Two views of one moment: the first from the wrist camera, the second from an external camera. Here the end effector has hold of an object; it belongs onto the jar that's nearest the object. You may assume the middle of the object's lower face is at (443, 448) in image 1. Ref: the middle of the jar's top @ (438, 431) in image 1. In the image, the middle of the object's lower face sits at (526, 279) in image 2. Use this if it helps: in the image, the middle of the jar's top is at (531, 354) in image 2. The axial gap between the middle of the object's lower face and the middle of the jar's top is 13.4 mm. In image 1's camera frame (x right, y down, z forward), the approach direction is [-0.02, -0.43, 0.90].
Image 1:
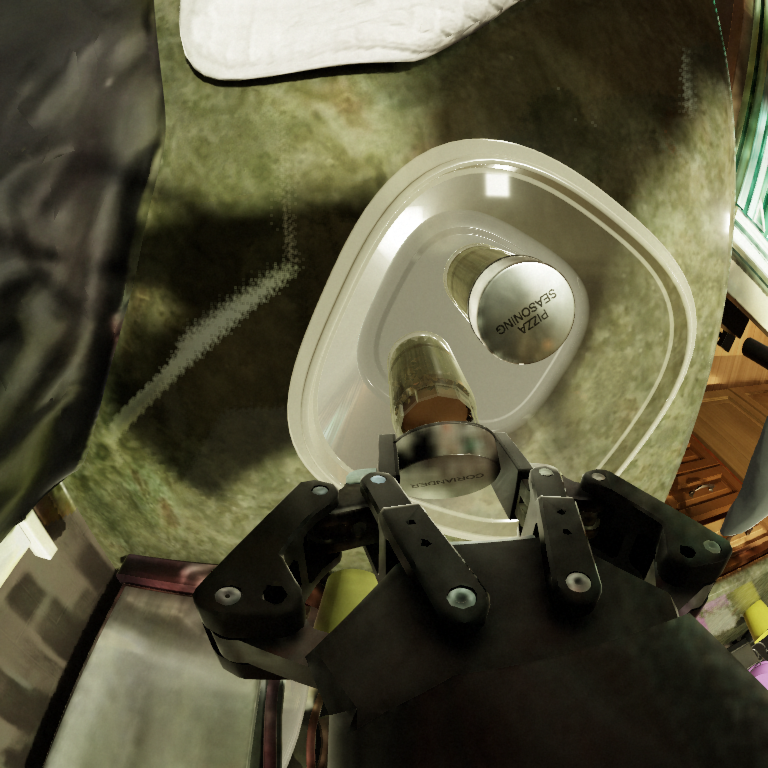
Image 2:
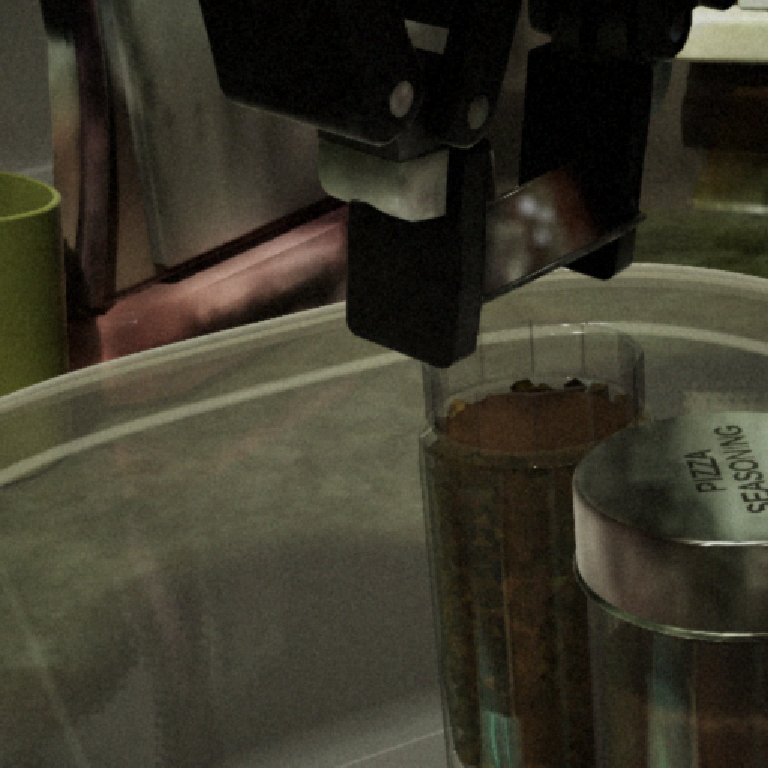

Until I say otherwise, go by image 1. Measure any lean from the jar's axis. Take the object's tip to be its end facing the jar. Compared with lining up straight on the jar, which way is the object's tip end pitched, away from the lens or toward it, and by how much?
Toward the lens, 26°

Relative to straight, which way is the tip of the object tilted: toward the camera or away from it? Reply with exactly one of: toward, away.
toward

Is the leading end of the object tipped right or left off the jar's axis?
right

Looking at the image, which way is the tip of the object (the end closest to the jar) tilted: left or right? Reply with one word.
right

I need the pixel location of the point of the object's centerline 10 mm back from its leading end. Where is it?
(445, 470)

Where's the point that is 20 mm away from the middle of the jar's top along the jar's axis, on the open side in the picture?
(445, 457)

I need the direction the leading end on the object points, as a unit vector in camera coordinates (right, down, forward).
[-0.01, -0.79, 0.62]

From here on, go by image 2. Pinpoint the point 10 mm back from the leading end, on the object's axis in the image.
(500, 225)

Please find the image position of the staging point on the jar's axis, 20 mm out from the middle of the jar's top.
(524, 241)

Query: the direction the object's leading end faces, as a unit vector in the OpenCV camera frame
[0.43, 0.90, 0.05]

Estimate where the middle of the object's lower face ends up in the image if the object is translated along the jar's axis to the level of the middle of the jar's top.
(531, 353)

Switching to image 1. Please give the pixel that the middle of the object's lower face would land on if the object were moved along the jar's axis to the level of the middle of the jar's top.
(438, 431)

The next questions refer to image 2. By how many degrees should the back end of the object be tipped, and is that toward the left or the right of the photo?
22°, toward the right.

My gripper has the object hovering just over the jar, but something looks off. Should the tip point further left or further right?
Further left.
